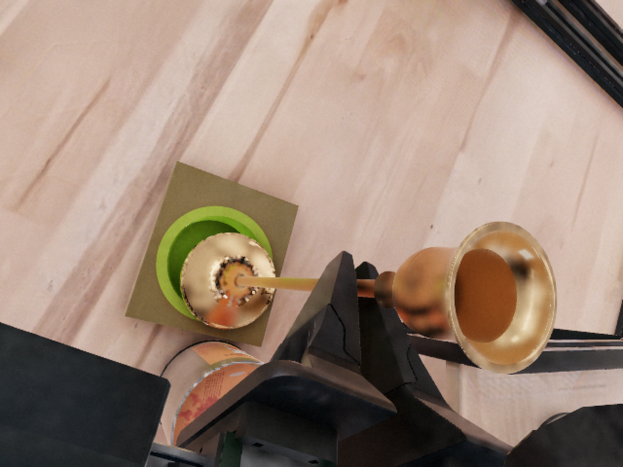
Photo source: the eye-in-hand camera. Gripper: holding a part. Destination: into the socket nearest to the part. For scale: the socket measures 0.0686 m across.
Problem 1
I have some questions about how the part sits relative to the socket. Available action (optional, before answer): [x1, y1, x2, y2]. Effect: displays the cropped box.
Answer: [70, 100, 410, 440]
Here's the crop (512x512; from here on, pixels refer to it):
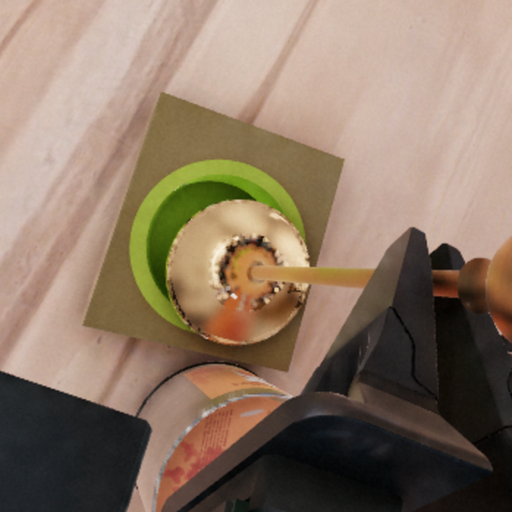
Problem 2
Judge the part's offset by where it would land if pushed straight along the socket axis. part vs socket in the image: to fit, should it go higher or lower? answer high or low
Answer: high
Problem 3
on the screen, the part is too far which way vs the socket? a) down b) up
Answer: a
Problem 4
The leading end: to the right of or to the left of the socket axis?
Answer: Right
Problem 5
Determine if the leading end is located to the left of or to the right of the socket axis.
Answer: Right
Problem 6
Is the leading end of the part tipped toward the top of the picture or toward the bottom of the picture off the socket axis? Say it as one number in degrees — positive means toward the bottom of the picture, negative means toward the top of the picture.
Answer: -1
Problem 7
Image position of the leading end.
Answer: x=239, y=271
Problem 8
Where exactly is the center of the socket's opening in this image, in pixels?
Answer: x=222, y=246
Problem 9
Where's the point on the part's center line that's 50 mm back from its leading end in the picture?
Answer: x=270, y=273
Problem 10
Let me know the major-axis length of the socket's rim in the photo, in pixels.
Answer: 147 px
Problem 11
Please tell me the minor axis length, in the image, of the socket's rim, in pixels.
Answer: 145 px
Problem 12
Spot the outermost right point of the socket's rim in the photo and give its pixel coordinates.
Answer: x=292, y=247
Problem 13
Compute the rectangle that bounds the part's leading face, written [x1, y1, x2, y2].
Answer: [165, 200, 307, 344]
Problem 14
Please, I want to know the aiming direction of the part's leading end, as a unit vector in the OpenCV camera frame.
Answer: [-0.42, 0.08, 0.90]
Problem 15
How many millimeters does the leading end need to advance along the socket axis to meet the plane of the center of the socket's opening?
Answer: Can't tell exactly when looking along the axis: roughly 0 to 15 mm. A look from the side would settle it.
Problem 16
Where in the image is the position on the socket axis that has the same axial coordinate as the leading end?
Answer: x=223, y=246
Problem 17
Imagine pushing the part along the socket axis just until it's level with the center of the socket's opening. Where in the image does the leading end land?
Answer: x=238, y=271
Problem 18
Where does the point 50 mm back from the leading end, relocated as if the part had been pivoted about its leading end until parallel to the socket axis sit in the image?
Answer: x=269, y=272
